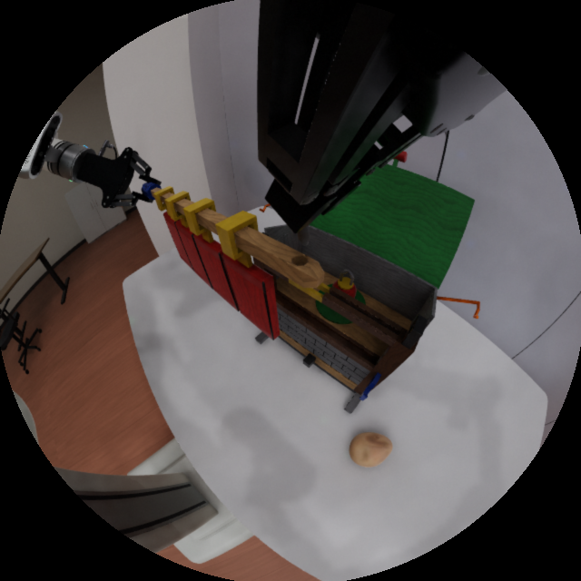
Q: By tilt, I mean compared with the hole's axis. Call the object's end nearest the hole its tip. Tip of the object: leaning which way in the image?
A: Right

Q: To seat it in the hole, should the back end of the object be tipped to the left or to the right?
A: right

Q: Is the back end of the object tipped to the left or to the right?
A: left

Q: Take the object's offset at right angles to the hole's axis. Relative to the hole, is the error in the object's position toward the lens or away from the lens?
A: Away from the lens

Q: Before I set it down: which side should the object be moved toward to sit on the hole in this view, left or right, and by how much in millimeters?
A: Left, 2.3 millimeters

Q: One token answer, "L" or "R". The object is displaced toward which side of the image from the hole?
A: R
